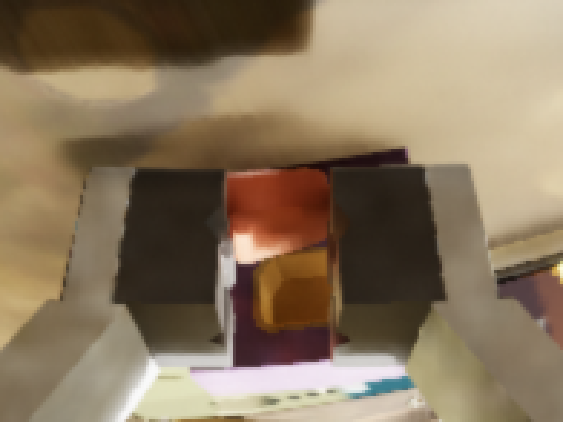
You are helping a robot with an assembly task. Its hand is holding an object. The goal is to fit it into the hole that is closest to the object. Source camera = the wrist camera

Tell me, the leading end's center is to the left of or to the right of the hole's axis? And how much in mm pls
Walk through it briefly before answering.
Leading end at (279, 236), hole at (322, 285)
Gap along the axis ≈ 16.9 mm
Pushed straight in, it lands at (301, 289)
Its miss has a component of 20.6 px left
Scale that way ≈ 6.96 px/mm
Offset = 20.6 / 6.96 = 3.0 mm
Answer: left, 3.0 mm
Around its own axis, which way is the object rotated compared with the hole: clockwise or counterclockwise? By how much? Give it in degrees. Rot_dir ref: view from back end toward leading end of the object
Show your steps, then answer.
Across its leading end, its midline runs from (231, 250) to (327, 221)
Matched to the hole, that would run from (229, 239) to (330, 231)
So it's rolled about 13° counterclockwise
Answer: counterclockwise, 13 deg
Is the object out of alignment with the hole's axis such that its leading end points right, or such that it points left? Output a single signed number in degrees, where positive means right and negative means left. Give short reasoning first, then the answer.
Leading end at (279, 236)
10 mm back along its center line: (272, 198)
If it were straight, that would be at (263, 194)
The difference has a component of 7.9 px right
At about 9.05 px/mm, that's 7.9 / 9.05 = 0.9 mm
Its back end leans asin(0.9 / 10) = 5° that way, so its leading end points left
Answer: -5
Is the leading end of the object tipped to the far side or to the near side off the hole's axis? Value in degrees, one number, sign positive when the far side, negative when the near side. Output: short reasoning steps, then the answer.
Leading end at (279, 236)
10 mm back along its center line: (272, 198)
If it were straight, that would be at (263, 194)
The difference has a component of 6.7 px to the near side
At about 7.47 px/mm, that's 6.7 / 7.47 = 0.9 mm
Its back end leans asin(0.9 / 10) = 5° that way, so its leading end points to the far side
Answer: +5
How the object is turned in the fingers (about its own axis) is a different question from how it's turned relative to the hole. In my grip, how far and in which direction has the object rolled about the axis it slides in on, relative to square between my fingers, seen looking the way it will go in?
16° counterclockwise
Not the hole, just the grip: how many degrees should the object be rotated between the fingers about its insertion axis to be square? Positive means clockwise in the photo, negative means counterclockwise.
16°
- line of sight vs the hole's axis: 25 deg
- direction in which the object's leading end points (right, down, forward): [0.09, 0.66, 0.74]
